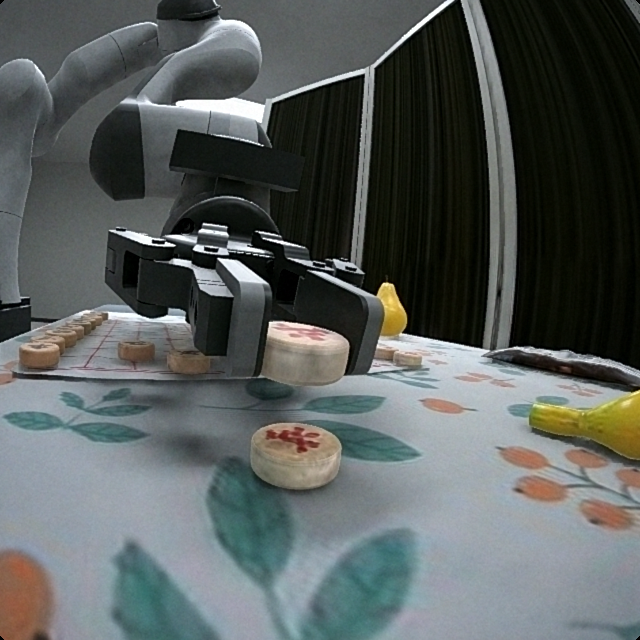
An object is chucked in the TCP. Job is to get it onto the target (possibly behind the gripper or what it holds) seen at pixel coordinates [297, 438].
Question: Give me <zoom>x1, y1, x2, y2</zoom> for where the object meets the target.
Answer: <zoom>190, 310, 390, 510</zoom>
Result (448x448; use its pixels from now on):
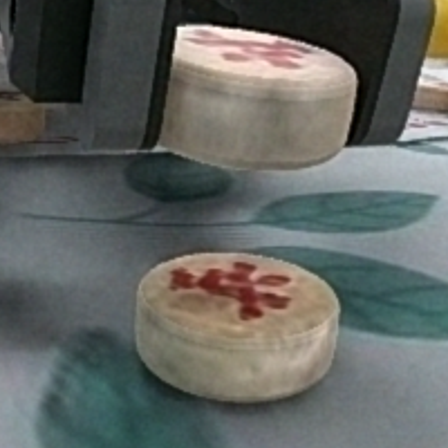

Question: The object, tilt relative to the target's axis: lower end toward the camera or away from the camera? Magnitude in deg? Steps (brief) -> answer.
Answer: If it were straight, the object would be seen about 77° from end-on
It's seen about 71° from end-on
Its tail end leans 77 - 71 = 6° toward the camera, so its lower end points away from the camera
So: away, 6°

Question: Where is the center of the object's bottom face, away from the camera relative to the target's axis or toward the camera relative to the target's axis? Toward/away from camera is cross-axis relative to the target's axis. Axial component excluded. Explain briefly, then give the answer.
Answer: Lower end at (236, 131), target at (239, 288)
Gap along the axis ≈ 20.0 mm
Pushed straight on, it lands at (222, 290)
Its miss has a component of 3.7 px toward the camera
Scale that way ≈ 3.51 px/mm
Offset = 3.7 / 3.51 = 1.1 mm
So: toward

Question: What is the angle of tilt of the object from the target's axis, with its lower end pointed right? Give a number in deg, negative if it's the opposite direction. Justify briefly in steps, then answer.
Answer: Lower end at (236, 131)
10 mm back along its center line: (249, 46)
If it were straight, that would be at (244, 44)
The difference has a component of 5.4 px right
At about 9.04 px/mm, that's 5.4 / 9.04 = 0.6 mm
Its tail end leans asin(0.6 / 10) = 3° that way, so its lower end points left
So: -3
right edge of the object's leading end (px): (343, 147)
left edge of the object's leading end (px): (129, 114)
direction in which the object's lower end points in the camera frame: [-0.16, 0.97, 0.17]
